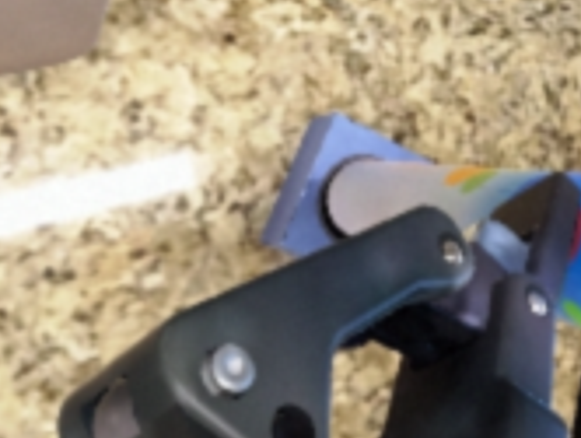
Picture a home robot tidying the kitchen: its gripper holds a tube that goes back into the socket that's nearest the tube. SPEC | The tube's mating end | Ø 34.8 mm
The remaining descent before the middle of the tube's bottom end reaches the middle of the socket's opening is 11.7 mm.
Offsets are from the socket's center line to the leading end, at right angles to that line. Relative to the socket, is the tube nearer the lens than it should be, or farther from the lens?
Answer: Nearer
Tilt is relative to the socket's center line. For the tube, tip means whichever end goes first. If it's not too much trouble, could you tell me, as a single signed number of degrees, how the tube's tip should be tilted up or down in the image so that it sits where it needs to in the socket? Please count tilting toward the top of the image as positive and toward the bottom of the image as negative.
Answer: -3°
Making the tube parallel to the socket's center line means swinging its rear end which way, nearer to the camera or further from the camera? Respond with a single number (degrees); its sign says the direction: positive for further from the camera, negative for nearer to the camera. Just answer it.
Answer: 9
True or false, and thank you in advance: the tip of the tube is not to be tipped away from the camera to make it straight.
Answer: True
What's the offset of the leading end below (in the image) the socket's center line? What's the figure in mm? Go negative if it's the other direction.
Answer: -2.4
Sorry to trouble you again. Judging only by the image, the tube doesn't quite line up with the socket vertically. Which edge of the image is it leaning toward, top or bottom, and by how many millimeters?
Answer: Top, 2.4 mm
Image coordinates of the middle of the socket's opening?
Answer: [364, 204]
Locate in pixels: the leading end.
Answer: [365, 198]
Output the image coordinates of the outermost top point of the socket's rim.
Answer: [364, 158]
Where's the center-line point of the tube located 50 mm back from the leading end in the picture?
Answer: [399, 206]
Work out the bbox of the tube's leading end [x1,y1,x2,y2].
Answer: [327, 159, 403, 237]
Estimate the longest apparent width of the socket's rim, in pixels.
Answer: 90 px
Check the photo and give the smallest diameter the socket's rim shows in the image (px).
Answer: 83 px
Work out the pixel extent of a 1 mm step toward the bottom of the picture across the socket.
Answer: 2.2
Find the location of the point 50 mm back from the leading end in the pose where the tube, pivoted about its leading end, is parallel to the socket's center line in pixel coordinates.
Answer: [418, 198]
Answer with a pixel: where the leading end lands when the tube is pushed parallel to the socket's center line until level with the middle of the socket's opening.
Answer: [355, 198]
